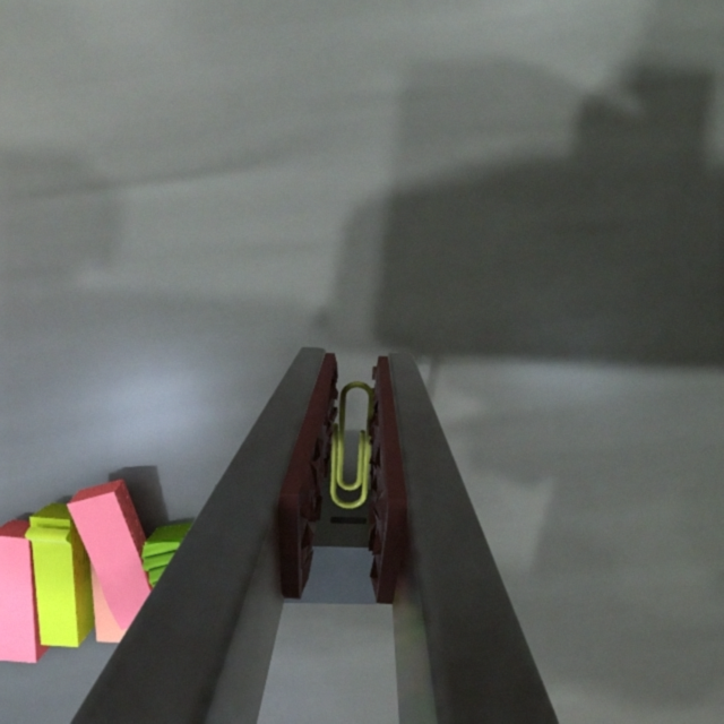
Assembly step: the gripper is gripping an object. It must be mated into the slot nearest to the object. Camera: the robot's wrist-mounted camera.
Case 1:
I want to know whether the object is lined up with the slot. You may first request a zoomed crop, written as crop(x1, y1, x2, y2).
crop(270, 380, 480, 590)
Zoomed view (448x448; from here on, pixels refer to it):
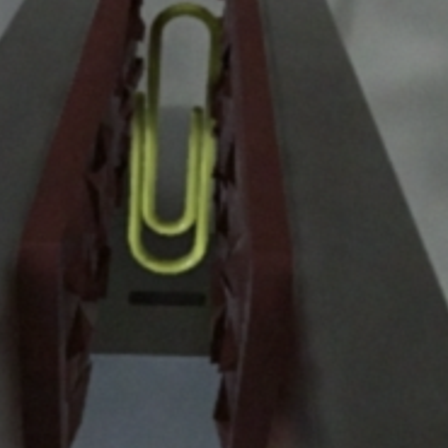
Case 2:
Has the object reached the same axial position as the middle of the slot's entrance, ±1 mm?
No
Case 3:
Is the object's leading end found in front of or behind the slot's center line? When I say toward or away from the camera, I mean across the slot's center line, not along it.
In front
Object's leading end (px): [166, 271]
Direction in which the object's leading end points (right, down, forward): [-0.06, 0.94, 0.34]
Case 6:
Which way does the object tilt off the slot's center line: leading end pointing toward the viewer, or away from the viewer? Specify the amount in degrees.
Toward, 4°
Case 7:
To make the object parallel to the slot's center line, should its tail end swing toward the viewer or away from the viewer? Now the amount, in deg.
Toward, 4°
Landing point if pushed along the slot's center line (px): [163, 311]
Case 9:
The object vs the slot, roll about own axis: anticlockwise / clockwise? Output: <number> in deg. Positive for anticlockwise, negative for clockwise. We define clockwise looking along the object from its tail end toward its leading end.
-3
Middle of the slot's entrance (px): [167, 298]
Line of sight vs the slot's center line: 40°
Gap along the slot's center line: 6.4 mm
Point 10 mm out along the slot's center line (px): [171, 235]
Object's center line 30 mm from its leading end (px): [180, 30]
